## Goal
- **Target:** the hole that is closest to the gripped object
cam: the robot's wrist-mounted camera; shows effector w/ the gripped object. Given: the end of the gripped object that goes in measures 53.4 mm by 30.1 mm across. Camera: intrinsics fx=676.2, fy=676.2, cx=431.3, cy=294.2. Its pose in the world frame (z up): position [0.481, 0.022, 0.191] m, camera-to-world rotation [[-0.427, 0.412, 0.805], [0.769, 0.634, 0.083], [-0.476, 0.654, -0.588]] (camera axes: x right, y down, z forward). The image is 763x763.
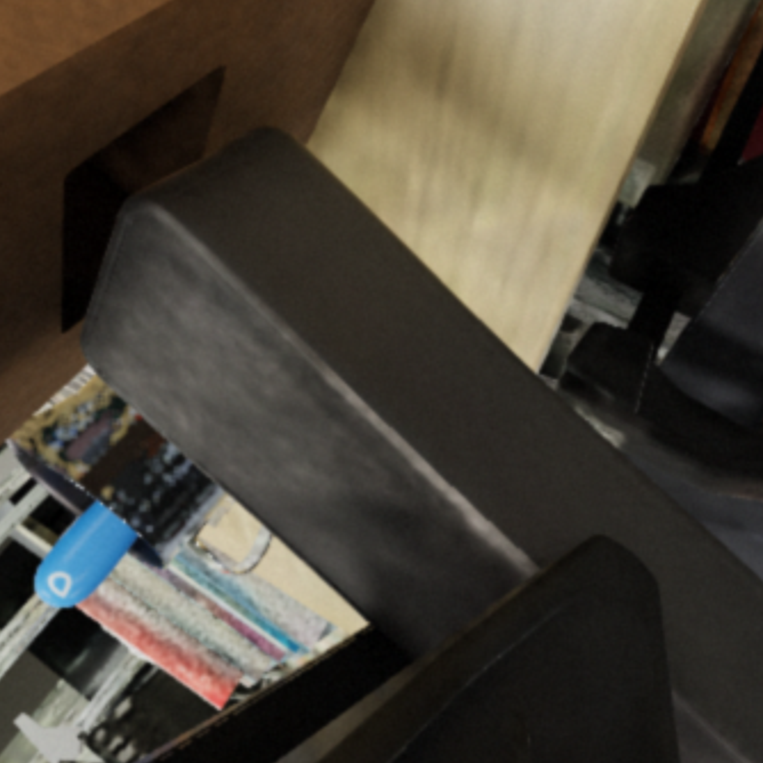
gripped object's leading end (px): [159, 235]
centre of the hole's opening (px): [136, 216]
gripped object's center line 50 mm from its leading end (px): [369, 433]
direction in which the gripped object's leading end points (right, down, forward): [-0.72, -0.69, -0.02]
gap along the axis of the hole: 4.1 mm
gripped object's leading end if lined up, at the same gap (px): [155, 231]
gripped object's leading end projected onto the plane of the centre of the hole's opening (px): [140, 219]

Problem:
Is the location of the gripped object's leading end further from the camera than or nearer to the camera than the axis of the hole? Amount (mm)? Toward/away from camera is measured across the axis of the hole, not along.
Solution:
further, 3.0 mm

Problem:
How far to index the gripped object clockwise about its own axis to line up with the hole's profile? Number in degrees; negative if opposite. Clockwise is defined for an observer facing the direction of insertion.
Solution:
-10

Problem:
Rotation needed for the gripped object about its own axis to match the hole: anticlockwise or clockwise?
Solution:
anticlockwise

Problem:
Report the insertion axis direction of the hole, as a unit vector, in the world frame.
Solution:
[0.00, -1.00, 0.00]

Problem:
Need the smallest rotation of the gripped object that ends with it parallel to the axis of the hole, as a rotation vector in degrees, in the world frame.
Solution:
[-5, 0, -1]

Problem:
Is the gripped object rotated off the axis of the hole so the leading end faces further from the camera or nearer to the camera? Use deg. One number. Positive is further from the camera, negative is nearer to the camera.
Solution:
3

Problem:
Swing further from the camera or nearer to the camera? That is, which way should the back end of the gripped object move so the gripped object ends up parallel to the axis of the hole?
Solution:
further

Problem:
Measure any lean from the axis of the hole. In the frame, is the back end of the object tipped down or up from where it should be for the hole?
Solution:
down

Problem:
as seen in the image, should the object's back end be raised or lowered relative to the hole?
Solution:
it should be raised.

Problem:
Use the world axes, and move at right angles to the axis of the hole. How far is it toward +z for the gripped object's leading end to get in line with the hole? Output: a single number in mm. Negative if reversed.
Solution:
1.3

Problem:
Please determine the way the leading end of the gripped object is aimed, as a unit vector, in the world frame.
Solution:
[0.01, -1.00, -0.09]
